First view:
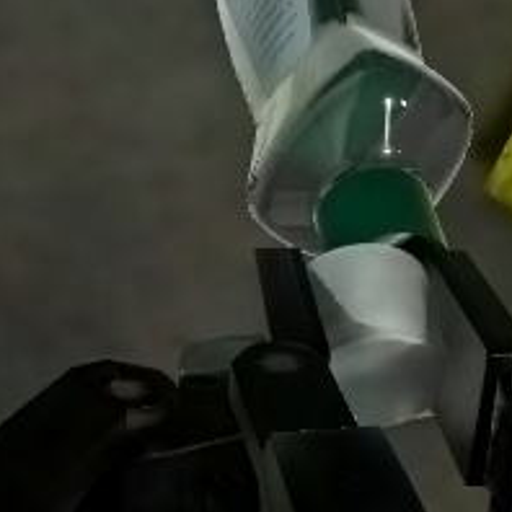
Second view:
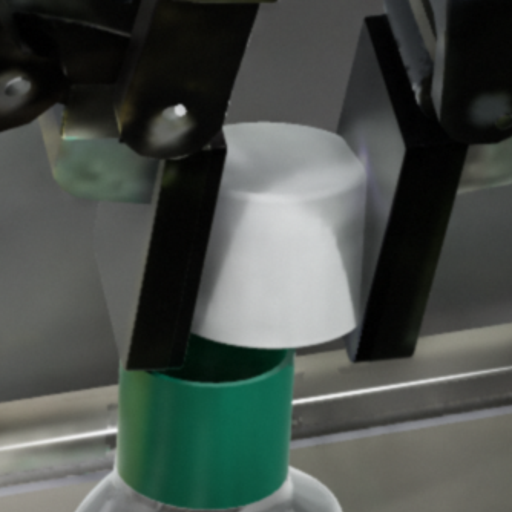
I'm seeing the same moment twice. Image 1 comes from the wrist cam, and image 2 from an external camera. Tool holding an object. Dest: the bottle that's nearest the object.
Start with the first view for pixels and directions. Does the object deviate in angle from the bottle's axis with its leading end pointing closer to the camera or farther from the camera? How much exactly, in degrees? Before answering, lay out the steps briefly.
If it were straight, the object would be seen about 45° from end-on
It's seen about 49° from end-on
Its rear end leans 49 - 45 = 4° farther from the camera, so its leading end points closer to the camera
Final answer: closer, 4°
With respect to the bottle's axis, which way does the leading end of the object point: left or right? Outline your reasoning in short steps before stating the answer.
Leading end at (357, 294)
10 mm back along its center line: (366, 342)
If it were straight, that would be at (367, 339)
The difference has a component of 2.0 px left
At about 6.6 px/mm, that's 2.0 / 6.6 = 0.3 mm
Its rear end leans asin(0.3 / 10) = 2° that way, so its leading end points right
Final answer: right
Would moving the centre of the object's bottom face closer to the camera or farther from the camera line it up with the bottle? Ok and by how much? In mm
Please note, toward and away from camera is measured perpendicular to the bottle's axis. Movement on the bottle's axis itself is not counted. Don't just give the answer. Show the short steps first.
The first view: leading end at (357, 294), bottle at (391, 276)
The second view: leading end at (265, 307), bottle at (207, 343)
Let g be the gap along the axis, d the offset away from the first view's camera, and s the offset to the right in the first view
s ≈ -6.0 mm
In the first view it looks 1.2 mm out along the axis: 0.7 g + 0.72 d + 0.02 s = 1.2
In the second view it looks 6.4 mm across the axis (right is positive): -0.55 d - 0.84 s = 6.4
Solving: g = 4.4 mm, d = -2.5 mm
Final answer: farther, 2.5 mm
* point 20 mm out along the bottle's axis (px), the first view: (416, 367)
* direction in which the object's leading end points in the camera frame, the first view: [-0.04, -0.69, 0.72]
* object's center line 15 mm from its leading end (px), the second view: (270, 187)
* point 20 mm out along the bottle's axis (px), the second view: (215, 189)
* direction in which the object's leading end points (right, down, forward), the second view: [-0.02, 0.92, 0.40]
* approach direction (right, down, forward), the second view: [-0.03, 0.88, 0.47]
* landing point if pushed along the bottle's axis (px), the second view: (263, 341)
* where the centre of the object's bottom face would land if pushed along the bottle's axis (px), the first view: (353, 275)
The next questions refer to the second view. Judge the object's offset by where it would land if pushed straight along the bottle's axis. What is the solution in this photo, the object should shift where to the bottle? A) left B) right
A
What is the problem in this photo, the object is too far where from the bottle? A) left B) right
B
